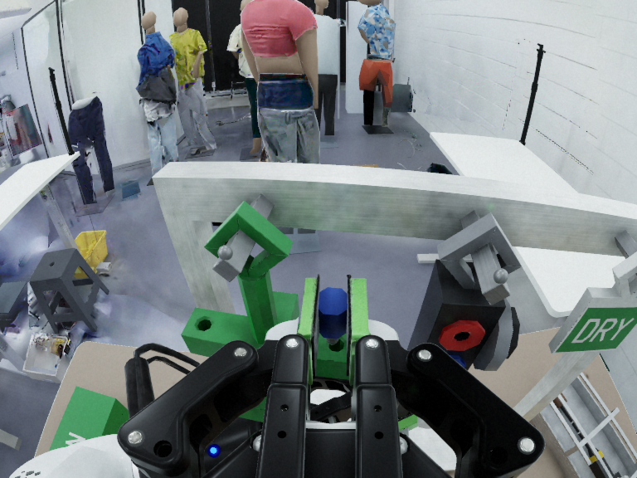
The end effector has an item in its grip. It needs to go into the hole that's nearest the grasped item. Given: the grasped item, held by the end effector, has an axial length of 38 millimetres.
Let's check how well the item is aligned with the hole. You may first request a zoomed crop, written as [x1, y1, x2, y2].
[290, 280, 390, 380]
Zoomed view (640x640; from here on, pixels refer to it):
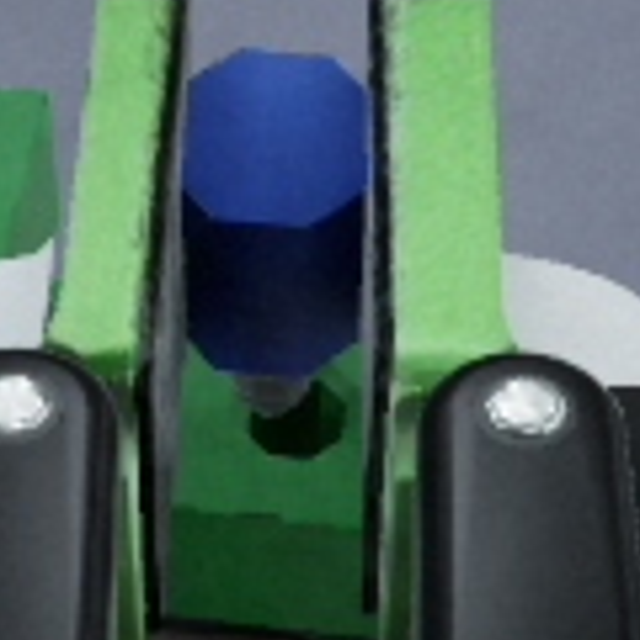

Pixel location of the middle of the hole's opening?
[295, 408]

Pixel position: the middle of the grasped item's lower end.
[270, 398]

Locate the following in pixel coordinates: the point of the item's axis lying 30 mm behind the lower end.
[272, 197]

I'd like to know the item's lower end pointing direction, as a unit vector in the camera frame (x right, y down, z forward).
[0.03, 0.74, 0.67]

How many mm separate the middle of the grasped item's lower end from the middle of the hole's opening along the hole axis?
11.2 mm

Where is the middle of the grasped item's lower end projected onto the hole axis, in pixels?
[298, 336]

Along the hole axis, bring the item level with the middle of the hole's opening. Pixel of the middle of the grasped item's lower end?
[268, 468]

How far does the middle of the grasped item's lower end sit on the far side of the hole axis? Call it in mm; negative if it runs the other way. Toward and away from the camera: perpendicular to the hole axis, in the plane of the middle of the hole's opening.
-6.7

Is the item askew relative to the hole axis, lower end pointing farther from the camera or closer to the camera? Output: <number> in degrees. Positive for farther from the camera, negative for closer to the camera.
5

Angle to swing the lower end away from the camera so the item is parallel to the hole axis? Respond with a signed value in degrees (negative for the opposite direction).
-5

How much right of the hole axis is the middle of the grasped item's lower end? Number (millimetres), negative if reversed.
-2.3

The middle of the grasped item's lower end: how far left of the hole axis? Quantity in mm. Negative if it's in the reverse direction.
2.3
